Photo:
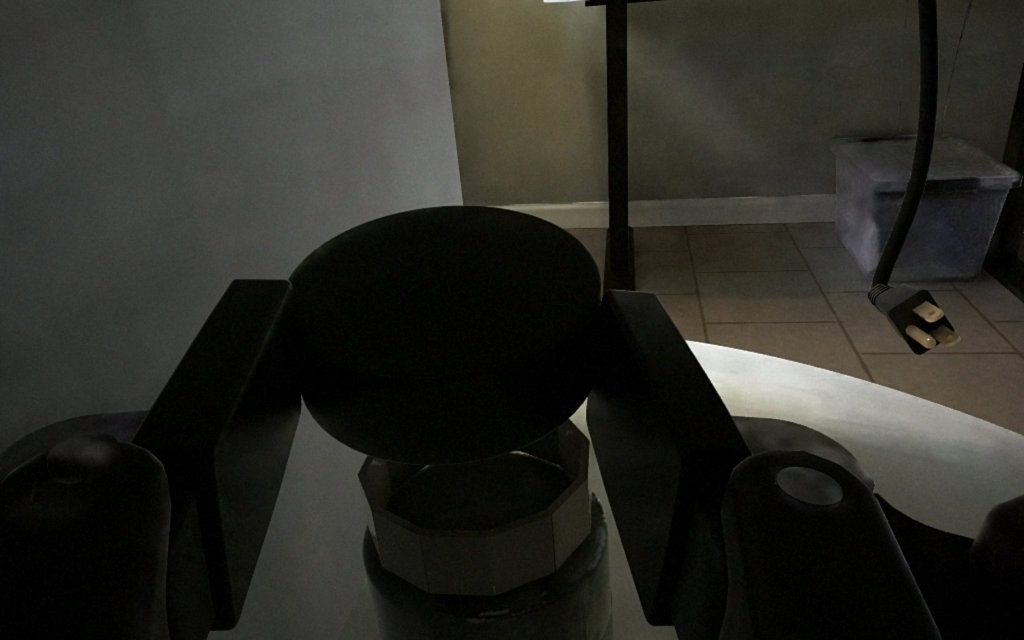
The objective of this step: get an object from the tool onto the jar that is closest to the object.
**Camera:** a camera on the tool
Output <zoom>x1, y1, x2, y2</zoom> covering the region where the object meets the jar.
<zoom>210, 200, 650, 640</zoom>
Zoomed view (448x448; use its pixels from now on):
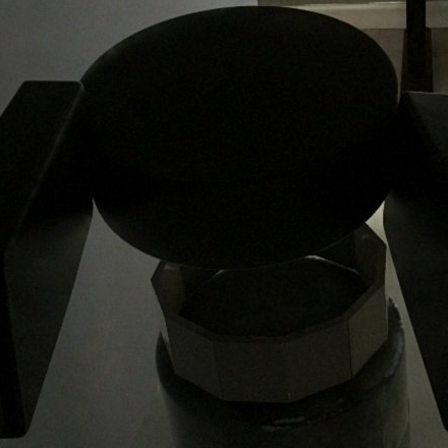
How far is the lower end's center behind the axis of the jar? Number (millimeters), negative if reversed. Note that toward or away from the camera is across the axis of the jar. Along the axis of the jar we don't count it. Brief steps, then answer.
Lower end at (245, 161), jar at (269, 262)
Gap along the axis ≈ 20.8 mm
Pushed straight on, it lands at (260, 276)
Its miss has a component of 12.4 px toward the viewer
Scale that way ≈ 3.75 px/mm
Offset = 12.4 / 3.75 = 3.3 mm
Final answer: -3.3
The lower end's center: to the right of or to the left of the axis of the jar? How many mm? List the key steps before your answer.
Lower end at (245, 161), jar at (269, 262)
Gap along the axis ≈ 20.8 mm
Pushed straight on, it lands at (260, 276)
Its miss has a component of 11.2 px to the left
Scale that way ≈ 6.25 px/mm
Offset = 11.2 / 6.25 = 1.8 mm
Final answer: Left, 1.8 mm
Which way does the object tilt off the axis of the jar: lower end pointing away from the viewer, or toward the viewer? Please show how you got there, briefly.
If it were straight, the object would be seen about 62° from end-on
It's seen about 51° from end-on
Its upper end leans 62 - 51 = 11° toward the viewer, so its lower end points away from the viewer
Final answer: Away
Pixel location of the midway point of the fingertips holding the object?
(240, 149)
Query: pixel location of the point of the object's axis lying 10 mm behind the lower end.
(237, 105)
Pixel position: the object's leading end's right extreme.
(393, 140)
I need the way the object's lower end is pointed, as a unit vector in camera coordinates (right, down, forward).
[0.06, 0.80, 0.60]
